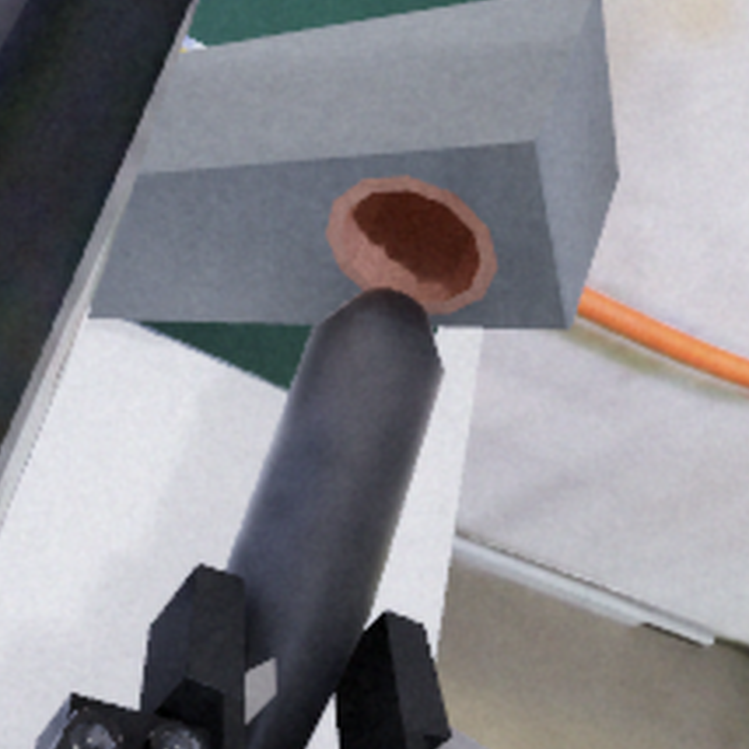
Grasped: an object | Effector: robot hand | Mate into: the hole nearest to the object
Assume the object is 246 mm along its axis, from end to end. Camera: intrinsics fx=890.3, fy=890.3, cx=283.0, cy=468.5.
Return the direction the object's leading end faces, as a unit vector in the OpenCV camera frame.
[0.31, -0.85, 0.42]
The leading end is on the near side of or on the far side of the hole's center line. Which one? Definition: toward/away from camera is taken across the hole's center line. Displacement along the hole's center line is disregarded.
far side
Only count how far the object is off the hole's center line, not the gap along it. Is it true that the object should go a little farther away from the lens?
No
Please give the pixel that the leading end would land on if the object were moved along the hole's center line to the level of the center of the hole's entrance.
[402, 287]
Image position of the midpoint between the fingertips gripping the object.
[290, 623]
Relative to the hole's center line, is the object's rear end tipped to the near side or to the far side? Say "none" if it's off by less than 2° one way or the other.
far side
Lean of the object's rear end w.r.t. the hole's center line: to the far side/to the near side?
far side
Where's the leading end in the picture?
[389, 314]
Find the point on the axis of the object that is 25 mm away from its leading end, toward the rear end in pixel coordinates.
[349, 434]
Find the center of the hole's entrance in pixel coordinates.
[409, 250]
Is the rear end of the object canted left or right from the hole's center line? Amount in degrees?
5° right
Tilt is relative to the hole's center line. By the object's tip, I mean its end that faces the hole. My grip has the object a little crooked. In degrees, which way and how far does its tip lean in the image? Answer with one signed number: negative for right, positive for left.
5°
